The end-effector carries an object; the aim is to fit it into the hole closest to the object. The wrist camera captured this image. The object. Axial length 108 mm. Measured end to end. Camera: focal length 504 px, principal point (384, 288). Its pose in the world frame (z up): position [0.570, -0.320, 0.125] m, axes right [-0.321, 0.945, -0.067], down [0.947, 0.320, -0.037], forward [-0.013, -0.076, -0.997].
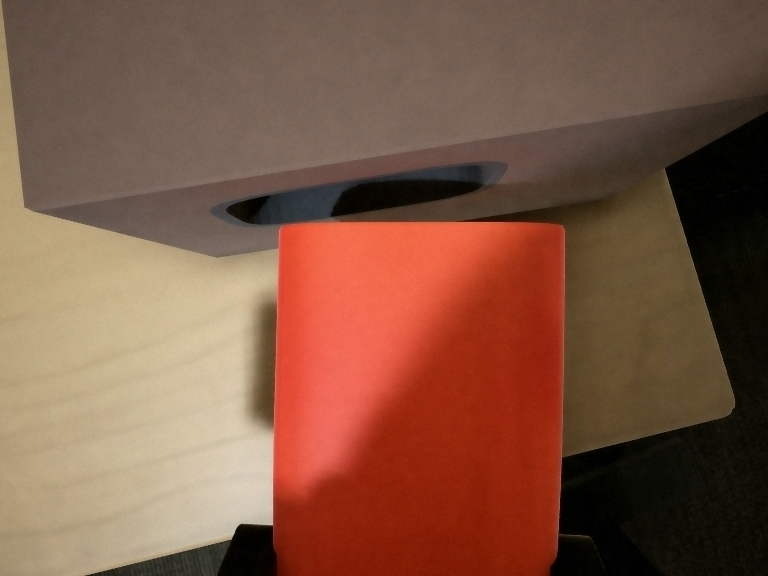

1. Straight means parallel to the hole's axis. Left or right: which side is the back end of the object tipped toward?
Left

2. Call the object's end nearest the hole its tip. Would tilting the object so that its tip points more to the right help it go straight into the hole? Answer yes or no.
no

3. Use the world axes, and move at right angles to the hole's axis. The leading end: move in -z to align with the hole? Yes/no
Yes

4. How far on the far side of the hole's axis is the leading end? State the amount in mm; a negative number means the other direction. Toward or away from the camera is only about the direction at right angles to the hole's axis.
-8

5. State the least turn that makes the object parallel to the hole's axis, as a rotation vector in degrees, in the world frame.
[0, 0, 9]

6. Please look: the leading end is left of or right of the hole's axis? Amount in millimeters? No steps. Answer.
Right, 8 mm

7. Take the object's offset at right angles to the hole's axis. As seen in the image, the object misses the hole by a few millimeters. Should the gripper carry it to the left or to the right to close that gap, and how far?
To the left, 8 mm

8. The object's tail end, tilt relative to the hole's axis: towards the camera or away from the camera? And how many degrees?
0°

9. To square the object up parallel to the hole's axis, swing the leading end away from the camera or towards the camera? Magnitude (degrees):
0°

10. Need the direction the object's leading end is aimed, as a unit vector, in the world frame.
[-0.95, -0.31, 0.00]

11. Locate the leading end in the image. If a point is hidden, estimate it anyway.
(418, 230)

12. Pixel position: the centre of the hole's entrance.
(360, 198)

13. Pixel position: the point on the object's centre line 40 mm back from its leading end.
(414, 498)

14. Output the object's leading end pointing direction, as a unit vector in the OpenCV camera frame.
[0.02, -1.00, 0.03]

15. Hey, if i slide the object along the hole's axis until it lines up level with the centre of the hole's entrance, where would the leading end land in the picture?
(411, 178)

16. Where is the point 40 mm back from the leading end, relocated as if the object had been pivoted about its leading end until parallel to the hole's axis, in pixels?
(458, 497)

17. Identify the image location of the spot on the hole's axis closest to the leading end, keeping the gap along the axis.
(367, 245)
